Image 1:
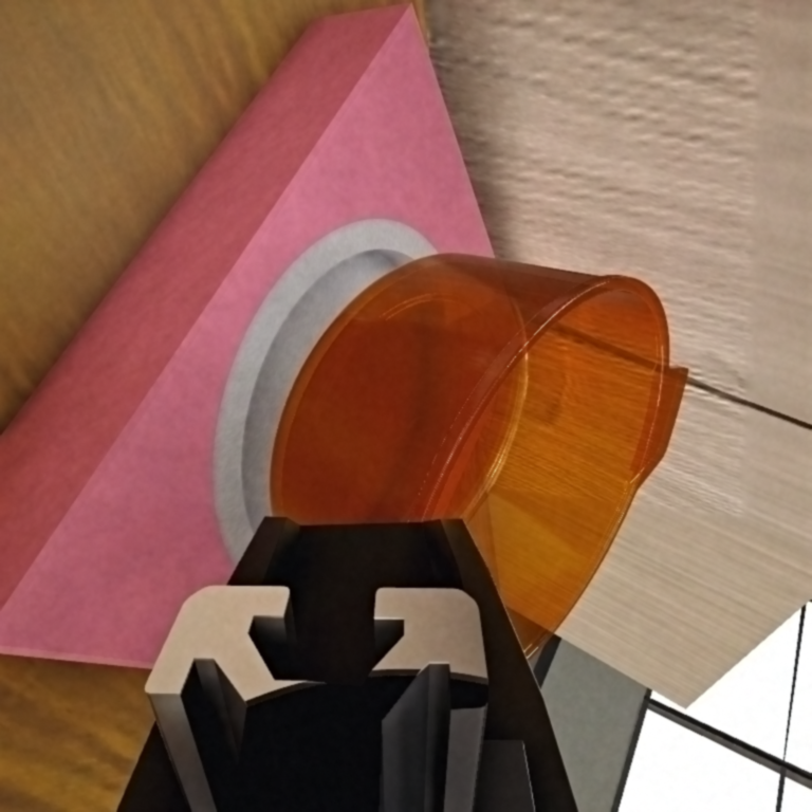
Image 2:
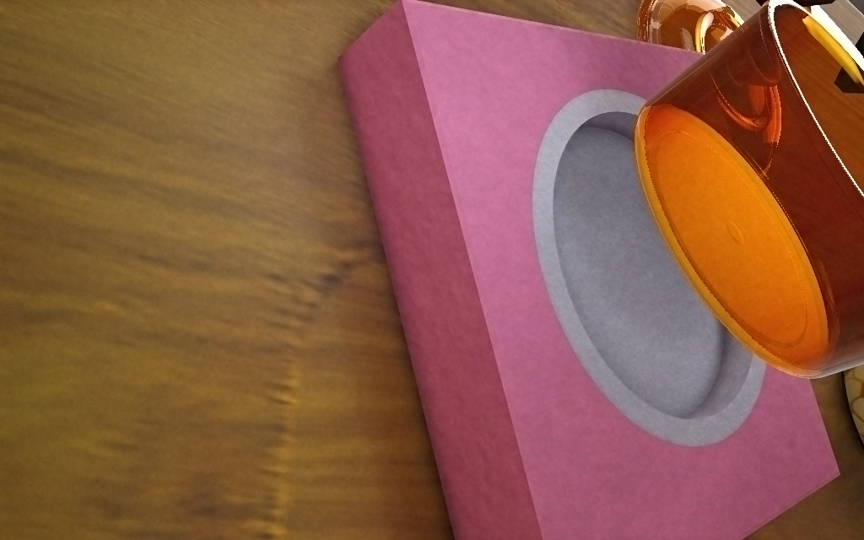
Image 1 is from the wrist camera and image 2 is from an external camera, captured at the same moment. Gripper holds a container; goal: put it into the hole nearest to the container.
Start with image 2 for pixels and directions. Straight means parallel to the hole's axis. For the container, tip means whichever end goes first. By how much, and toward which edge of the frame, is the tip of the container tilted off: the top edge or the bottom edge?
10° toward the bottom edge
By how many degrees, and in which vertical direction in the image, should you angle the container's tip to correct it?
10° up
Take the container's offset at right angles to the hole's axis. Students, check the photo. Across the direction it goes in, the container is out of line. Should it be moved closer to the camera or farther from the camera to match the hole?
Closer
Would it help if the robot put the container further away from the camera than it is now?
No
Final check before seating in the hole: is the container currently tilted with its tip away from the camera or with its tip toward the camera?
It is tilted with its tip 7° toward the camera.
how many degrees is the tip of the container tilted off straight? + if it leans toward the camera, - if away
+7°
